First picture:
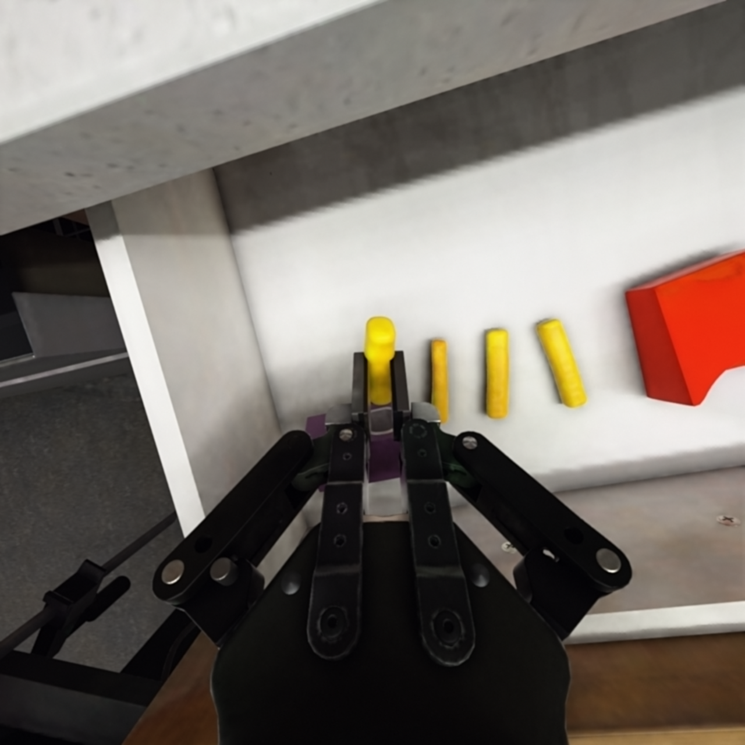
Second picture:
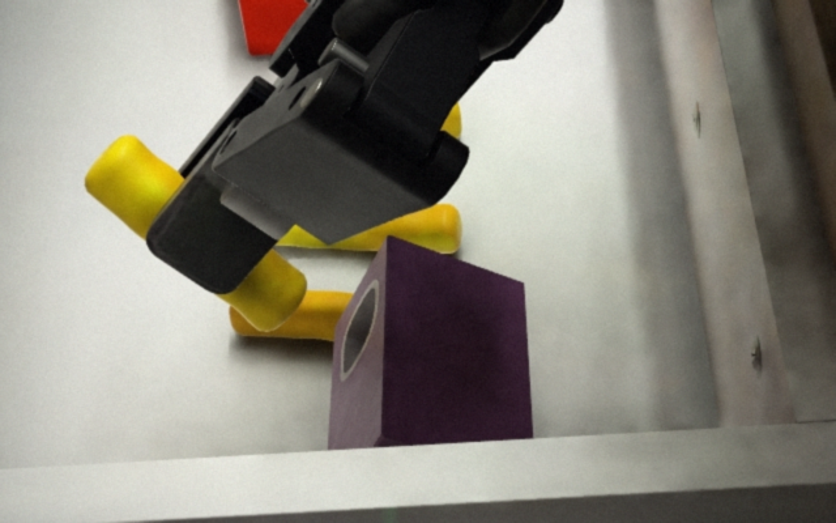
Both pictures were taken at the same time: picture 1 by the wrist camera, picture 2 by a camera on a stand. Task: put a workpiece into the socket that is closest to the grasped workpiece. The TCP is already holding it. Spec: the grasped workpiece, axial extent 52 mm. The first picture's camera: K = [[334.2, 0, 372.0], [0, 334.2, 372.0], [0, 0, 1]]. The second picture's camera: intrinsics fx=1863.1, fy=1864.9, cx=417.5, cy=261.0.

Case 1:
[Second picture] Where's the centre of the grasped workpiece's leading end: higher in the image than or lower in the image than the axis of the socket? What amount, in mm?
lower, 1 mm

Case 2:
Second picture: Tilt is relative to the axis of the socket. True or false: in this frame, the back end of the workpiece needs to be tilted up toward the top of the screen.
False

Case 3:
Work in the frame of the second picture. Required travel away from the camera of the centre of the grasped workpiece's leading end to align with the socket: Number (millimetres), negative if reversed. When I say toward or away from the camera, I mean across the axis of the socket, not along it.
-4

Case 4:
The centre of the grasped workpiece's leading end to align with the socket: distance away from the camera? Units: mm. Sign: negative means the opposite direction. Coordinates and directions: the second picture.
-4

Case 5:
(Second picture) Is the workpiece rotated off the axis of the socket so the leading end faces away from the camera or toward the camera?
away

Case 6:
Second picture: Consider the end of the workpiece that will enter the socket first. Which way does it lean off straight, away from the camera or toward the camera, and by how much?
Away from the camera, 2.6°
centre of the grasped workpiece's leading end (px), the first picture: (380, 395)
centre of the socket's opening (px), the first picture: (381, 420)
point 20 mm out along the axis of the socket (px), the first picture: (373, 392)
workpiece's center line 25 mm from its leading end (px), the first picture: (380, 366)
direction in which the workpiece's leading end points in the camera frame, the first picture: [0.01, 0.62, 0.79]
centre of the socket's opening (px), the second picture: (358, 330)
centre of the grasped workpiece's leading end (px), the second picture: (291, 310)
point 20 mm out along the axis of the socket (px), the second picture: (272, 300)
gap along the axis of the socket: 15 mm
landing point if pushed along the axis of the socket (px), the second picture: (353, 331)
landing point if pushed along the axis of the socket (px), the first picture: (385, 415)

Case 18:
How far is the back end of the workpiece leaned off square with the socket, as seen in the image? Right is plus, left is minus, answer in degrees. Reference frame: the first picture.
8.6°
